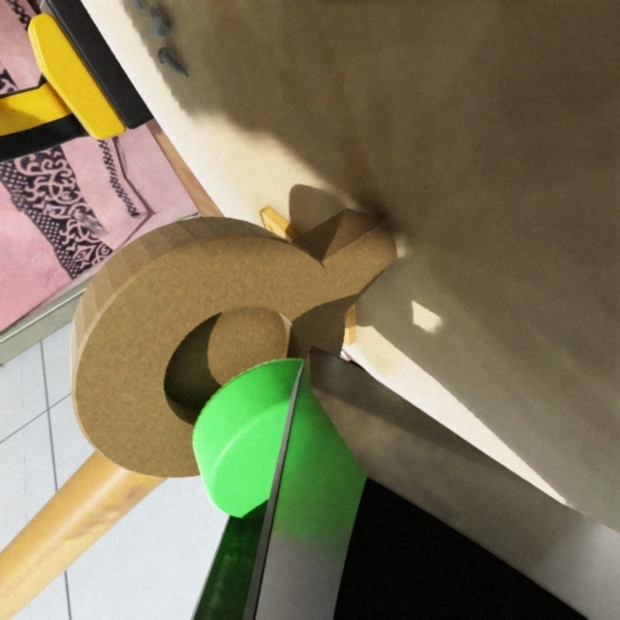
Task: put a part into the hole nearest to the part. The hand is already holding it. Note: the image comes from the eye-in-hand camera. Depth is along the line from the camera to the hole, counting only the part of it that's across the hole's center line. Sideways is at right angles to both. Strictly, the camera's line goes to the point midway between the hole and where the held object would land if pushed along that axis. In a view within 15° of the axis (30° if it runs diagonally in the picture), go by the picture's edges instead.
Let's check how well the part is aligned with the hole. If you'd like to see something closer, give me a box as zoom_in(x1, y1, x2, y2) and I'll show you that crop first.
zoom_in(30, 240, 360, 570)
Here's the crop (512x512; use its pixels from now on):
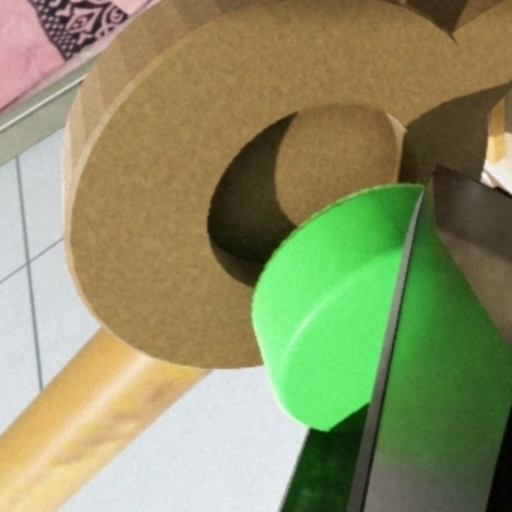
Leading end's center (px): (370, 279)
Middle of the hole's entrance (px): (324, 202)
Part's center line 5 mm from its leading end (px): (384, 305)
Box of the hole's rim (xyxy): [207, 101, 417, 292]
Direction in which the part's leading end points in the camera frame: [-0.47, -0.46, 0.76]
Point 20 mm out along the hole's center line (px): (383, 285)
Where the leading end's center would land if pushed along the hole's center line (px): (332, 224)

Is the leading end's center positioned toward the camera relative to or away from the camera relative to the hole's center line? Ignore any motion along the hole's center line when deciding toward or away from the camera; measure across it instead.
Away

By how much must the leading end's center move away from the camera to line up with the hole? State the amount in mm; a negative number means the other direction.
-5.2

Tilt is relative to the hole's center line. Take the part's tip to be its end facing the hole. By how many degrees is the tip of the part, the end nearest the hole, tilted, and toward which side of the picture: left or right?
5° to the right

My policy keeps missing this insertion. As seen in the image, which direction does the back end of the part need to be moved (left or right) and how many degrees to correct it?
Right, 5 degrees
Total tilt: 5°
